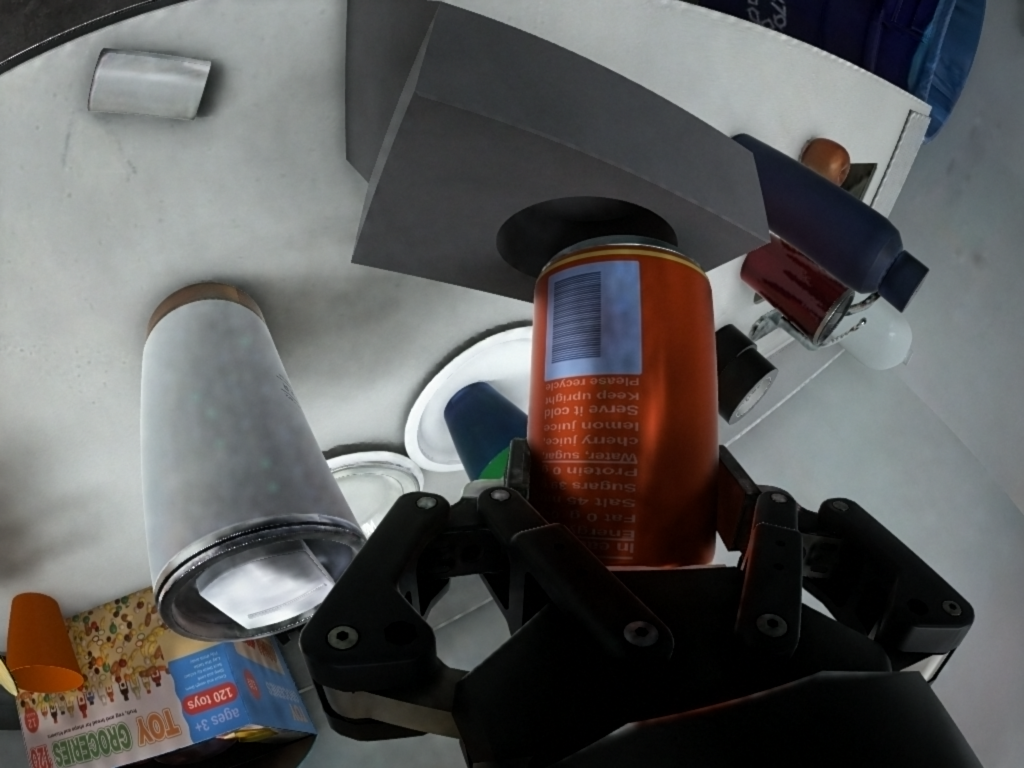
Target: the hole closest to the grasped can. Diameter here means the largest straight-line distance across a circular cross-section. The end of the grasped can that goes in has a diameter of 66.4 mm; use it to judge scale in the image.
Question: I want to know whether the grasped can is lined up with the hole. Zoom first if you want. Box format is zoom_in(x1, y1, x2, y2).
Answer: zoom_in(280, 90, 840, 650)
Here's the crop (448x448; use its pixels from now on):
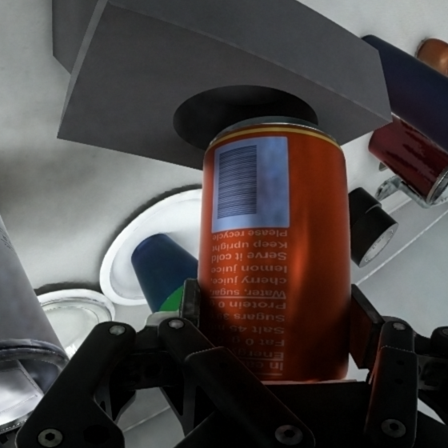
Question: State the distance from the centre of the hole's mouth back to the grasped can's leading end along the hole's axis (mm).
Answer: 4.9 mm
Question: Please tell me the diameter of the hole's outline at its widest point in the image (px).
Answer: 145 px
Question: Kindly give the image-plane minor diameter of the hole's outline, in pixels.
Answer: 71 px
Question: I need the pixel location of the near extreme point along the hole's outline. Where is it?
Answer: [241, 84]
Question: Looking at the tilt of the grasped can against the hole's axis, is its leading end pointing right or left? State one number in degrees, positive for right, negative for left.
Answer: 0
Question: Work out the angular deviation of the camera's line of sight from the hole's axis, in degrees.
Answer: 61°
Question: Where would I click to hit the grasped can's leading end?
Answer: [273, 142]
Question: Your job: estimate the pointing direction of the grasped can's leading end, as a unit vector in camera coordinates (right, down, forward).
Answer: [0.07, -0.98, 0.21]
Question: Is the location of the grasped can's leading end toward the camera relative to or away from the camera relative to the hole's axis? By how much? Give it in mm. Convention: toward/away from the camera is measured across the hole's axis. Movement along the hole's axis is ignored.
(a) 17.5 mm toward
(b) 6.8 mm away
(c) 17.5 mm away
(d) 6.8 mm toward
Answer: b
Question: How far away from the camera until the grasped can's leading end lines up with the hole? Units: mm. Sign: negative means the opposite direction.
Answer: -6.8
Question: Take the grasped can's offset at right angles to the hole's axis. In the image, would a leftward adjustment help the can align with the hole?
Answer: Yes
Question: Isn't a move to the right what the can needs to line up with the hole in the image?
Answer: No
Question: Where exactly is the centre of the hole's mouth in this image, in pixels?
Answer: [245, 126]
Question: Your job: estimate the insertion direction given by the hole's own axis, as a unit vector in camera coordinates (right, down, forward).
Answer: [0.06, -0.97, 0.22]
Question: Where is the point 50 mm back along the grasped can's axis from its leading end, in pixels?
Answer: [273, 247]
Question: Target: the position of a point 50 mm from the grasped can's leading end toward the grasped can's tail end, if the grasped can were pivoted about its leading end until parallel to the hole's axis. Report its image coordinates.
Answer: [274, 246]
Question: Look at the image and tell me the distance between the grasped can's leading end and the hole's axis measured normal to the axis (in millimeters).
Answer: 15.0 mm
